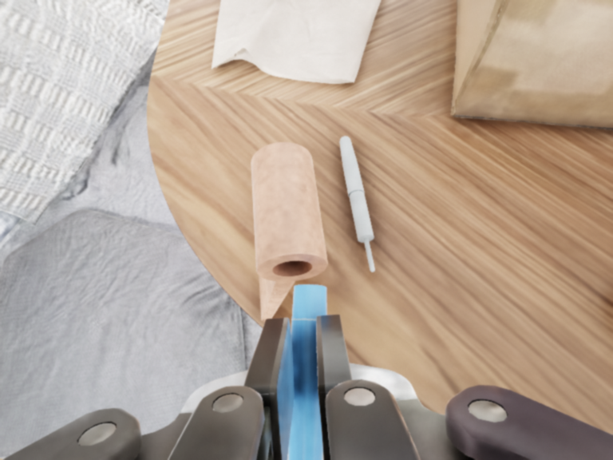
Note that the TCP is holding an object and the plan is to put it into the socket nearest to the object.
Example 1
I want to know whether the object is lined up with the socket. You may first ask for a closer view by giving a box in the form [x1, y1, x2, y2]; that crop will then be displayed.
[200, 190, 420, 410]
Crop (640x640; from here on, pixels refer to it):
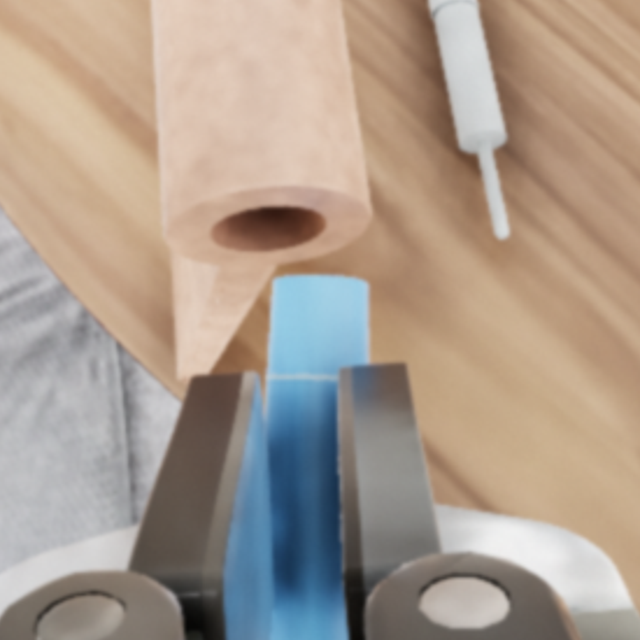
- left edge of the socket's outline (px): [209, 236]
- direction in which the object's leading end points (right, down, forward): [0.03, -0.96, 0.28]
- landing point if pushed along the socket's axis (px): [312, 214]
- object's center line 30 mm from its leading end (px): [312, 581]
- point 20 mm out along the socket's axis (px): [286, 406]
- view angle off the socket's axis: 68 deg
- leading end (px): [320, 281]
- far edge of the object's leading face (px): [321, 286]
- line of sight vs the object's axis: 83 deg

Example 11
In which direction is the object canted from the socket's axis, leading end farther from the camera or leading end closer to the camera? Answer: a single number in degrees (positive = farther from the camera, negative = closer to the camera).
-12
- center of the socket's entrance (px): [268, 229]
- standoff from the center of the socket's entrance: 8 mm

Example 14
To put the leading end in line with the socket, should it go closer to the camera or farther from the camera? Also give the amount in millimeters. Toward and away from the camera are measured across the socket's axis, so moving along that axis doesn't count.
farther, 3 mm

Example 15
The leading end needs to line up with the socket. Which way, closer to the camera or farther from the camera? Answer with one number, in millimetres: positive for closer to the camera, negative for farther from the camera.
-3
